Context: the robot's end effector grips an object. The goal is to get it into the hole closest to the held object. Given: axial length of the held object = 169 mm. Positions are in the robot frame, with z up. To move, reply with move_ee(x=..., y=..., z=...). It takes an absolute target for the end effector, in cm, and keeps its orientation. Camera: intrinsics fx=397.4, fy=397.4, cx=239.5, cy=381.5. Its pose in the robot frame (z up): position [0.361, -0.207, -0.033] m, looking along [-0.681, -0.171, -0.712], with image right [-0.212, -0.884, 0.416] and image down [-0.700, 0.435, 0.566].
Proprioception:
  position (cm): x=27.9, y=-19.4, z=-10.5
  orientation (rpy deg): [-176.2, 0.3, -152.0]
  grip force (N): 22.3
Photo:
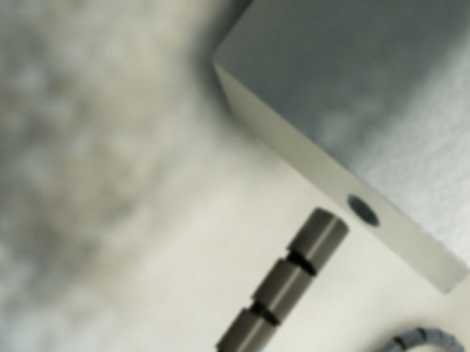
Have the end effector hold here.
move_ee(x=27.9, y=-19.4, z=-10.5)
